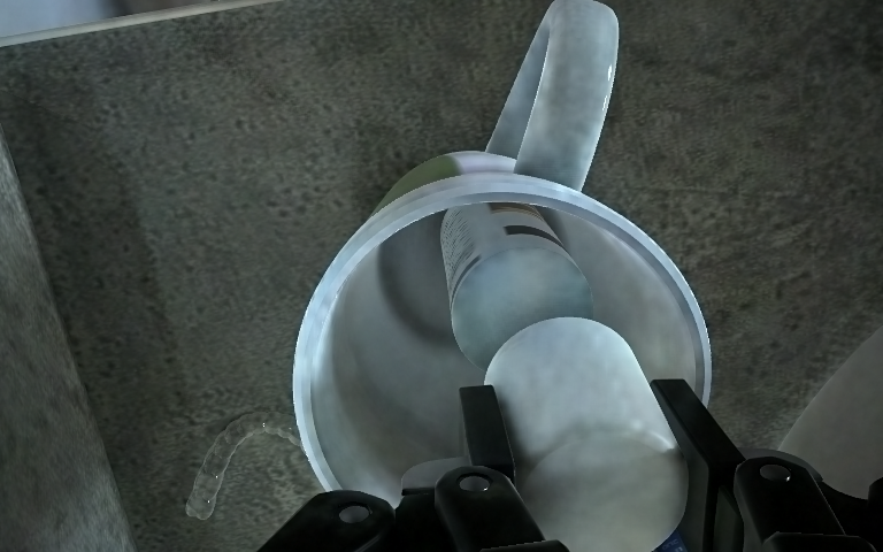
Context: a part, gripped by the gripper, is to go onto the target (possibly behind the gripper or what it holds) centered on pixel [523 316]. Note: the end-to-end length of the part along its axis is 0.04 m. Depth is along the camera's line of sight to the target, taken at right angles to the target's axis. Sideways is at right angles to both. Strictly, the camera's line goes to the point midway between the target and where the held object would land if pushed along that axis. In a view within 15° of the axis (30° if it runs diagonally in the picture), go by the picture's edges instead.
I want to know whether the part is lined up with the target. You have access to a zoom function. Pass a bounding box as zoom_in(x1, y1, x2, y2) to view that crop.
zoom_in(350, 82, 820, 552)
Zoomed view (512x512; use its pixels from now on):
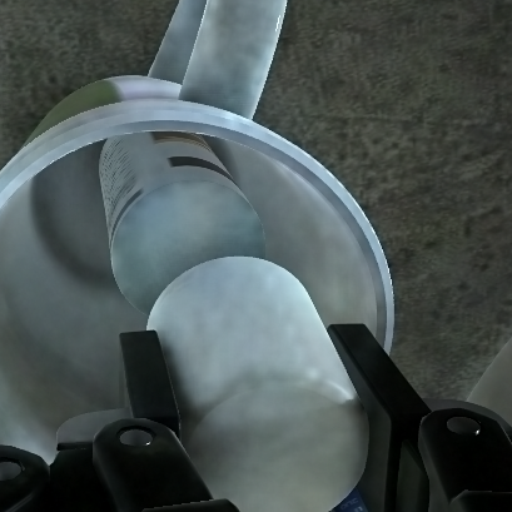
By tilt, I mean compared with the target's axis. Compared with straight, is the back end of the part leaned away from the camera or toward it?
Away from the camera
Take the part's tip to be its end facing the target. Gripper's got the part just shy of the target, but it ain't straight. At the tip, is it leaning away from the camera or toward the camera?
Toward
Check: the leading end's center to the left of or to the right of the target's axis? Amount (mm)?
Right, 2 mm
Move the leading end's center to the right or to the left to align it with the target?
Left
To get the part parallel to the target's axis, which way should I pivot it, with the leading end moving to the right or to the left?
Left
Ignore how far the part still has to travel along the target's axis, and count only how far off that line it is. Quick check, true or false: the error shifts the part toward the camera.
False
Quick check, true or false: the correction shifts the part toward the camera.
True
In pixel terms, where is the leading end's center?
x=230, y=331
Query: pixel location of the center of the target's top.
x=188, y=255
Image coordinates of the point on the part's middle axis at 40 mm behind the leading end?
x=270, y=459
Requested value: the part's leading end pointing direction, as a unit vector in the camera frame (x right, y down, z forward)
[-0.03, -0.39, 0.92]
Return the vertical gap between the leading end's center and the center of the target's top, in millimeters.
19 mm
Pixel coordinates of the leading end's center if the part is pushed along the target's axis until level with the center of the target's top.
x=215, y=294
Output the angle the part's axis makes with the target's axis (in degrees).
6°
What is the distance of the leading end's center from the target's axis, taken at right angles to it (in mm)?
11 mm
